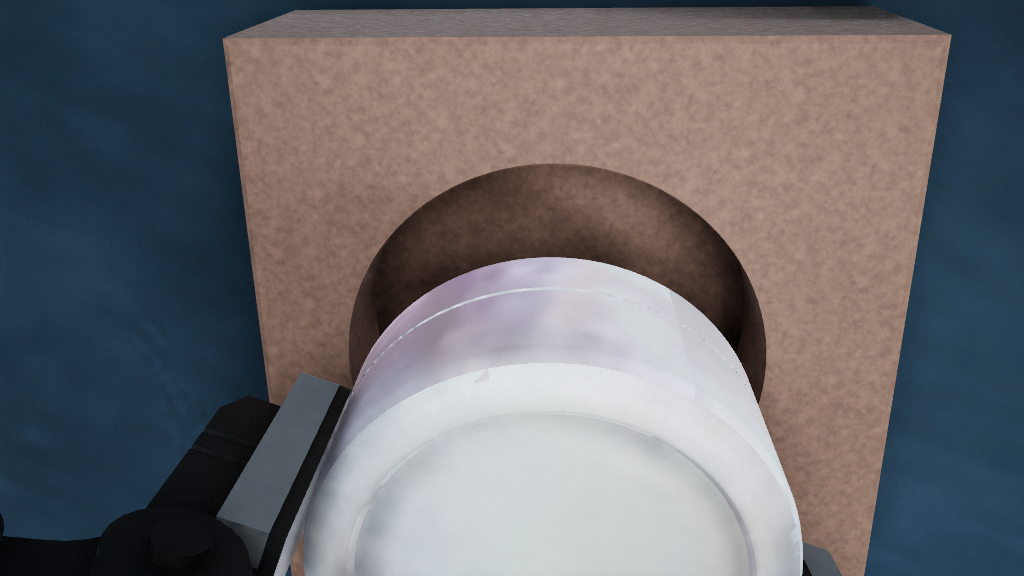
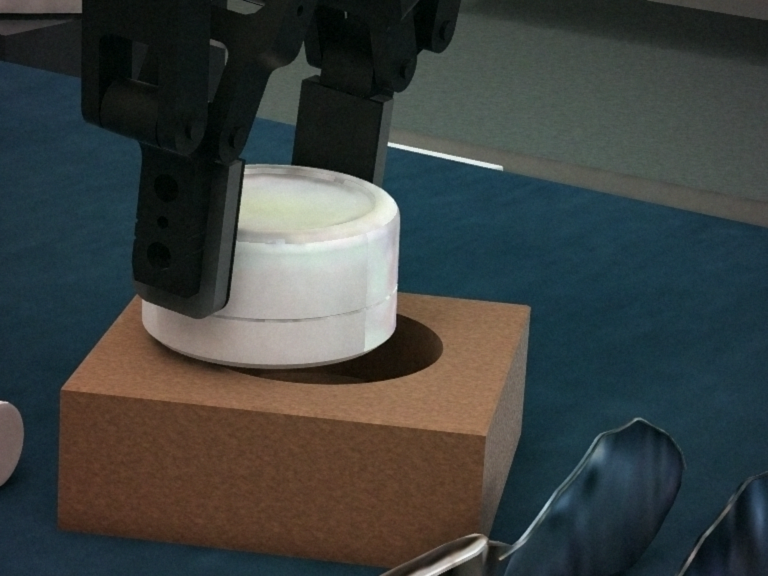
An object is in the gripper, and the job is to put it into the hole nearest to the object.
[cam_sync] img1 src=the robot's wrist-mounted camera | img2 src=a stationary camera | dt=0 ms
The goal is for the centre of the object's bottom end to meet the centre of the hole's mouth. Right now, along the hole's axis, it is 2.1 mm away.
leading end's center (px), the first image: (551, 440)
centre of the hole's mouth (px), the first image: (554, 366)
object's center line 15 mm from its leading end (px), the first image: (550, 502)
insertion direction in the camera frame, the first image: [0.07, -0.38, 0.92]
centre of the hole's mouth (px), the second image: (315, 340)
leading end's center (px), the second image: (269, 326)
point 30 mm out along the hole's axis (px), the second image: (321, 217)
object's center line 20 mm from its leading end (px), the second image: (271, 245)
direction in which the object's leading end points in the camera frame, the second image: [-0.04, 0.94, 0.33]
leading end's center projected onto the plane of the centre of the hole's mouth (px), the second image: (268, 334)
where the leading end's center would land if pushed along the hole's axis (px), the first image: (551, 433)

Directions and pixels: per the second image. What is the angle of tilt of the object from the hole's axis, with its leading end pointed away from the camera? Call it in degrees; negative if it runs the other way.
1

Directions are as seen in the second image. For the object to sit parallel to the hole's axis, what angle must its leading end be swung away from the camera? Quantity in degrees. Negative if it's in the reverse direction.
-1

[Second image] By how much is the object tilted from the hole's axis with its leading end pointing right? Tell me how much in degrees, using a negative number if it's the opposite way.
1

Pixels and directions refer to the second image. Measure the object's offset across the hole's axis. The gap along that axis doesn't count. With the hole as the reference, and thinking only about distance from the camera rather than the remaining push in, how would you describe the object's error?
Further from the camera than the target
